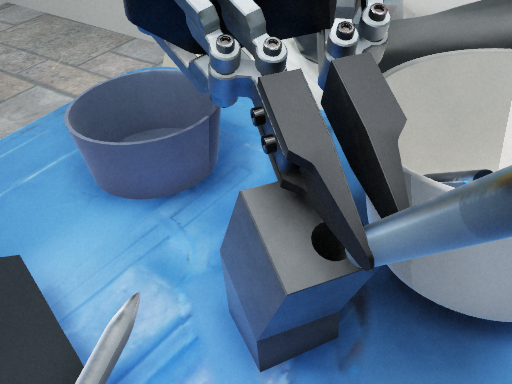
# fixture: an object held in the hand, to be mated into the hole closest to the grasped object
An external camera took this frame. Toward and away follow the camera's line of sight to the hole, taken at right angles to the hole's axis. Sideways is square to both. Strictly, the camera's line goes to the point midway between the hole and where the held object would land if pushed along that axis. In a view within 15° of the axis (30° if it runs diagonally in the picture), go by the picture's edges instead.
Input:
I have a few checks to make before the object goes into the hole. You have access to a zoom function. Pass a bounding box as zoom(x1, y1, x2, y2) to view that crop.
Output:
zoom(260, 150, 450, 340)
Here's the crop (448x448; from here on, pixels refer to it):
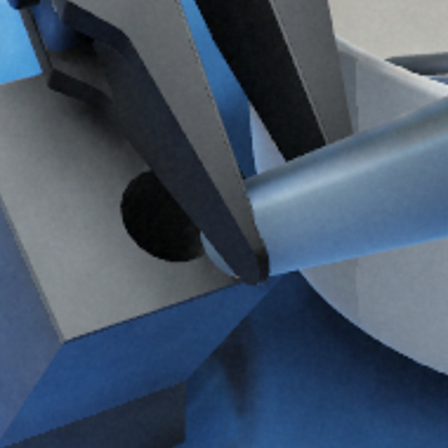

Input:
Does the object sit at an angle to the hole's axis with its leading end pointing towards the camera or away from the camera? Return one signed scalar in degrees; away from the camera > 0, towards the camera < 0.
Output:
+17

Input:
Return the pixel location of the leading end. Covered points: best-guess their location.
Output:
[246, 231]

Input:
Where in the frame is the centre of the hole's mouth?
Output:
[170, 214]

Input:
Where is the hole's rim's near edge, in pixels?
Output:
[143, 250]

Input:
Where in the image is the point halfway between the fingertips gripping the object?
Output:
[319, 277]

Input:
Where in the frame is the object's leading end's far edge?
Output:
[275, 196]

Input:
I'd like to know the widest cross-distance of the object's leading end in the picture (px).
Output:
97 px

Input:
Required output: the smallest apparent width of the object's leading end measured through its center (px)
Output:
90 px

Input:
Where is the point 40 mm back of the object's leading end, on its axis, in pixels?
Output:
[389, 186]

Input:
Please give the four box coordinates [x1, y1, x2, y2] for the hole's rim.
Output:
[121, 168, 219, 262]

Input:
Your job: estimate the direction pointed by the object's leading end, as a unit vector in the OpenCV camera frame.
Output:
[-0.15, 0.20, 0.97]

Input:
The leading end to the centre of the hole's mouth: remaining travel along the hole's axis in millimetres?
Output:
3.7 mm

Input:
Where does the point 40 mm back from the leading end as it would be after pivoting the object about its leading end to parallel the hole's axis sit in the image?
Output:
[389, 55]

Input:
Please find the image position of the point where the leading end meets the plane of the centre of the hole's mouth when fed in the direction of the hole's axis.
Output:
[236, 243]
